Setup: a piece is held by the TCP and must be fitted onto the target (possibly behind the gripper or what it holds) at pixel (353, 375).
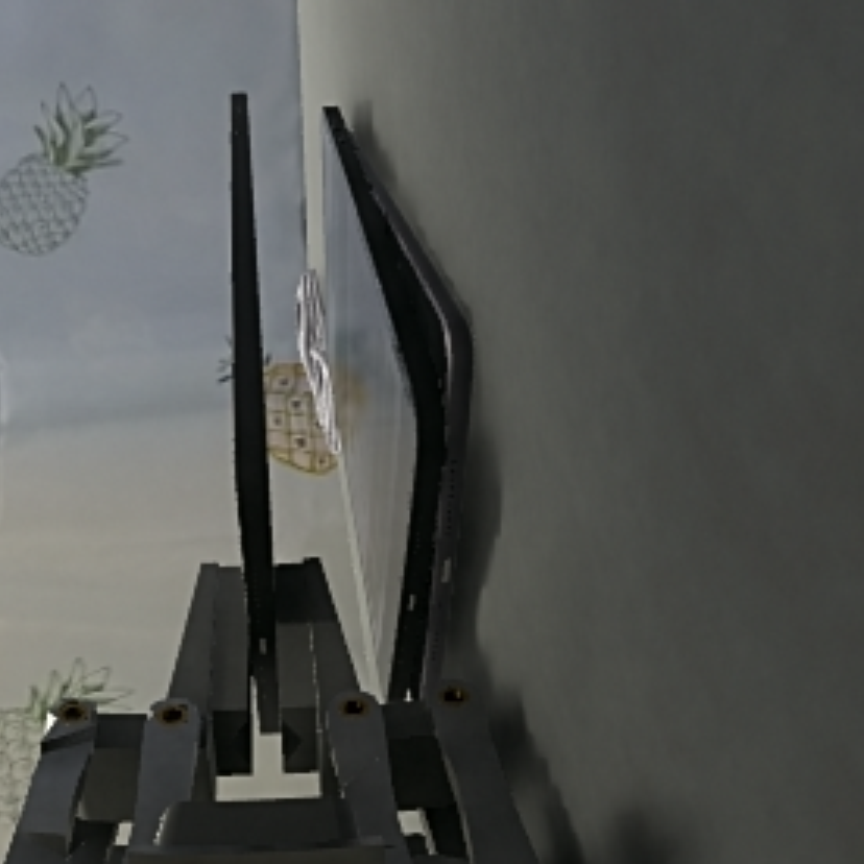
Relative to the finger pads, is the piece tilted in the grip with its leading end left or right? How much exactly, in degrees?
Can't tell exactly from this view: somewhere between 80° right and 115° right. A closer look or another angle would help.
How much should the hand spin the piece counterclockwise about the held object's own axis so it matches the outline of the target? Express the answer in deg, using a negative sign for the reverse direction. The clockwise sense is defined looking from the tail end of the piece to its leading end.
3
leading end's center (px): (264, 383)
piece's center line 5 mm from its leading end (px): (248, 384)
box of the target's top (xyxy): [319, 97, 420, 718]
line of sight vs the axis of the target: 84°
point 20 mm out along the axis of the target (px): (296, 379)
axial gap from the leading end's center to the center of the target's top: 31.1 mm
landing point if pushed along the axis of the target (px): (359, 376)
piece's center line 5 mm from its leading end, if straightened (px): (248, 384)
